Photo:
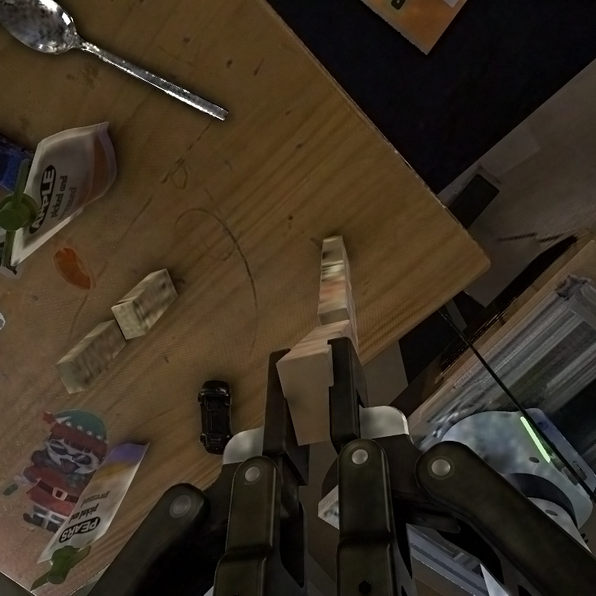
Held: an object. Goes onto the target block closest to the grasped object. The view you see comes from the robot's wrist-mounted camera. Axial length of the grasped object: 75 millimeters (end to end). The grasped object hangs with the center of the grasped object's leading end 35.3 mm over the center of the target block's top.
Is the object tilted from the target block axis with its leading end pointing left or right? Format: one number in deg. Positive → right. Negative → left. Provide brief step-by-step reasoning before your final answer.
Leading end at [339, 351]
50 mm back along its center line: [323, 377]
If it were straight, that would be at [339, 420]
The difference has a component of 15.6 px left
At about 2.99 px/mm, that's 15.6 / 2.99 = 5.2 mm
Its tail end leans asin(5.2 / 50) = 6° that way, so its leading end points right
Final answer: 6
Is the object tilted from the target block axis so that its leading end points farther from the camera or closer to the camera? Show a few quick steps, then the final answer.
Leading end at [339, 351]
50 mm back along its center line: [323, 377]
If it were straight, that would be at [339, 420]
The difference has a component of 38.6 px closer to the camera
At about 2.55 px/mm, that's 38.6 / 2.55 = 15.1 mm
Its tail end leans asin(15.1 / 50) = 18° that way, so its leading end points farther from the camera
Final answer: Farther
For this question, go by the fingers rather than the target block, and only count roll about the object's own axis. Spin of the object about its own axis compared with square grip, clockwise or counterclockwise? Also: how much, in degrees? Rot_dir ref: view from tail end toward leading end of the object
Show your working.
Across its leading end, its midline runs from [322, 354] to [356, 347]
Square in the fingers, that would run from [322, 354] to [356, 347]
So it's rolled about 0°
Final answer: 0°
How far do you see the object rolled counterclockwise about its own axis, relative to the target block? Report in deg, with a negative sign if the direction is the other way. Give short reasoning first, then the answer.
Across its leading end, its midline runs from [322, 354] to [356, 347]
Matched to the target block, that would run from [322, 354] to [356, 347]
So it's rolled about 0°
Final answer: 0
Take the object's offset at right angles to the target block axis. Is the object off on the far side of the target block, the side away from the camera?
No
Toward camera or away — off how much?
8.4 mm toward the camera.
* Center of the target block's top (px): [338, 333]
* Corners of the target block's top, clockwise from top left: [316, 314], [346, 307], [359, 351], [330, 357]
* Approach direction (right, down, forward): [0.07, -0.37, 0.93]
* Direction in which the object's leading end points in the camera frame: [0.18, -0.07, 0.98]
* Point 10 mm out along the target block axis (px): [338, 342]
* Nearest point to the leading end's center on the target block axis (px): [338, 368]
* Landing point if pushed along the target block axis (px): [339, 317]
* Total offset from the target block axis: 8.4 mm
